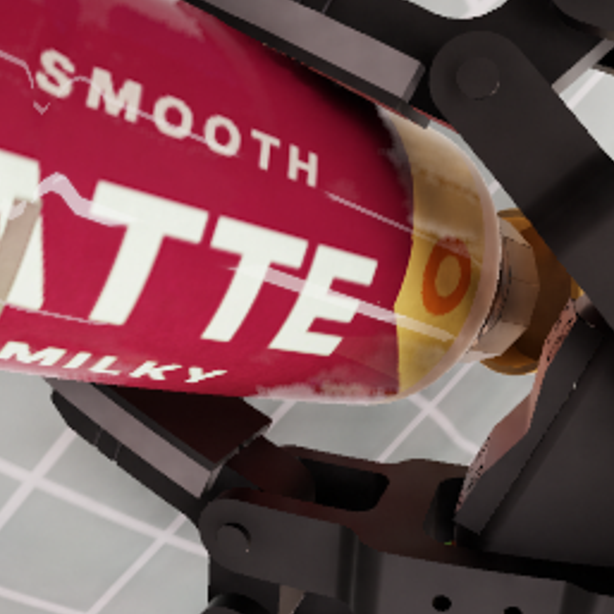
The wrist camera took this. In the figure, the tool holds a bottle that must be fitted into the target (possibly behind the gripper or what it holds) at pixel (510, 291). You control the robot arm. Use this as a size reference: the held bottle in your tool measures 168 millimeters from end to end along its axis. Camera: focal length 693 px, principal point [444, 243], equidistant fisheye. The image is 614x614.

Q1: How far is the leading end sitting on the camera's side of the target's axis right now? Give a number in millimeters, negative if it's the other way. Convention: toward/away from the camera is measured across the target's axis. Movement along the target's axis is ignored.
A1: -3.0
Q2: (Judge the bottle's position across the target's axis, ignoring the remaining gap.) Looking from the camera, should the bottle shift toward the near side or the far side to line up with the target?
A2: Near side
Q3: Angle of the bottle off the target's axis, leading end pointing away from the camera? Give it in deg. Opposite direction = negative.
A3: 11
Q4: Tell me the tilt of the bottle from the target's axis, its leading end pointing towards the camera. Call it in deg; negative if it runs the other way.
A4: -11
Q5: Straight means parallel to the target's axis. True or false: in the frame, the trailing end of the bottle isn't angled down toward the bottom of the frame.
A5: True
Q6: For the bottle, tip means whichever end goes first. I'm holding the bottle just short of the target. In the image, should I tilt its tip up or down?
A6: Up
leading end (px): [472, 288]
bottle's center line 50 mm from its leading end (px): [324, 246]
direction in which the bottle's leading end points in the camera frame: [0.56, 0.20, 0.80]
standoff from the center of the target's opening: 10.0 mm
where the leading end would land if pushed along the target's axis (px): [500, 288]
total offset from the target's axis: 3.1 mm
